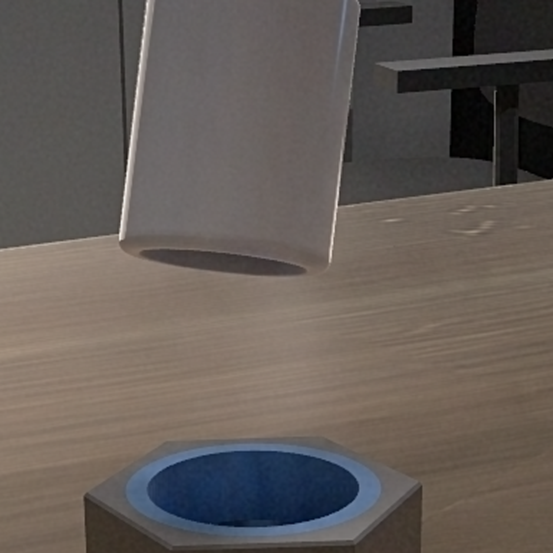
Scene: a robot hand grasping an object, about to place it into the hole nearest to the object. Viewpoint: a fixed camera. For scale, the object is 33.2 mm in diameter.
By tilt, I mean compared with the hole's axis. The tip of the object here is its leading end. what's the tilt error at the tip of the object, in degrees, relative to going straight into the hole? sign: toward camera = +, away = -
+21°
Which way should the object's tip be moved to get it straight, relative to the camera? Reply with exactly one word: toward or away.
away
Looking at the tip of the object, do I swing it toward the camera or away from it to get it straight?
Away
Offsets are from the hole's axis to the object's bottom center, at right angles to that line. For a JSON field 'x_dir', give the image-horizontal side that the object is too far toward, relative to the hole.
left
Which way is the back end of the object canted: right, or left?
It's canted right.
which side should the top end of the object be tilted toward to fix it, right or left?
left
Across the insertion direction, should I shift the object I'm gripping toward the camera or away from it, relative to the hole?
I should shift it toward the camera.
